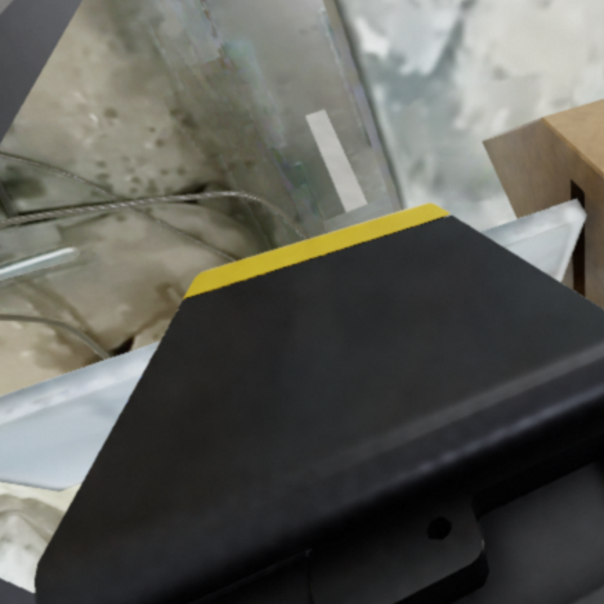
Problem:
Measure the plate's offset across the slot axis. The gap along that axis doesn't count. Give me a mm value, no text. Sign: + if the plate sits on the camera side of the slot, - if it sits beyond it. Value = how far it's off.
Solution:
-2.5
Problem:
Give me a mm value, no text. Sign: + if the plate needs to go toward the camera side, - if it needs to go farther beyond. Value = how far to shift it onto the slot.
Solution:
2.5
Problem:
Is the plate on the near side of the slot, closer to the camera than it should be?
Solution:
No
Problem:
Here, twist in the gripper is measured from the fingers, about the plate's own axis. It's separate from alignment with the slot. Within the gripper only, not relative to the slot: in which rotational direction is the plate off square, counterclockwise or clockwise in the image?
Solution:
Clockwise
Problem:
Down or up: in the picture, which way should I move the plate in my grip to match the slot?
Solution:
down
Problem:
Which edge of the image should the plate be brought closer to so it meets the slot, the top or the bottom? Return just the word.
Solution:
bottom
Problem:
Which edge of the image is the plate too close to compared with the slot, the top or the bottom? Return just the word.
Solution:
top
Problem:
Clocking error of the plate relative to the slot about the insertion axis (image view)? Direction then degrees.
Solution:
CW 22 deg
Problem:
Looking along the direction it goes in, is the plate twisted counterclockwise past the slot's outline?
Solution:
No.
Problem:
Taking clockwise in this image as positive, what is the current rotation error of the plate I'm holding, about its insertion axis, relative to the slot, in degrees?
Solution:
+22°
